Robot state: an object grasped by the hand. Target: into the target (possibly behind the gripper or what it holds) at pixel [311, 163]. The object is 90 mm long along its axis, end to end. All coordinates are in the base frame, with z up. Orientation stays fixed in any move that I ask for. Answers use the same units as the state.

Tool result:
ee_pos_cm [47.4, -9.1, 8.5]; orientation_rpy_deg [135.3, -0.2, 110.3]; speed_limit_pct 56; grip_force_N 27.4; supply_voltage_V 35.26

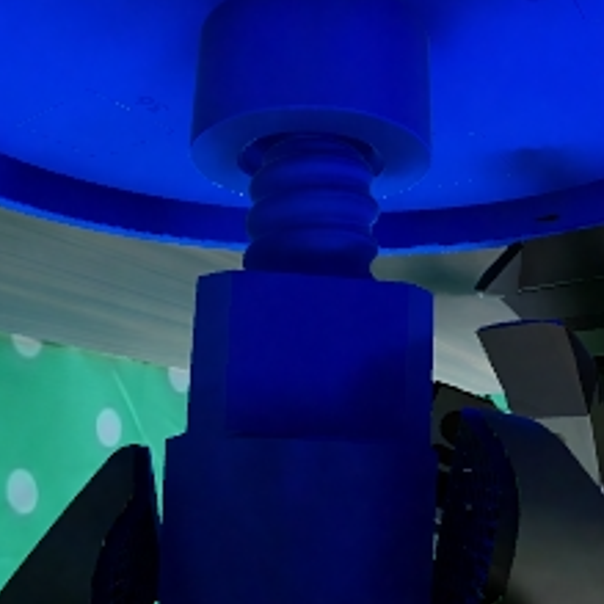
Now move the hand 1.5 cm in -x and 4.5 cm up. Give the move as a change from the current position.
[-1.5, 0.0, 4.5]

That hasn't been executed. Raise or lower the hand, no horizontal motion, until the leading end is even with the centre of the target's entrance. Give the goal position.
[47.4, -9.1, 8.3]

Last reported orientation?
[135.3, -0.2, 110.3]
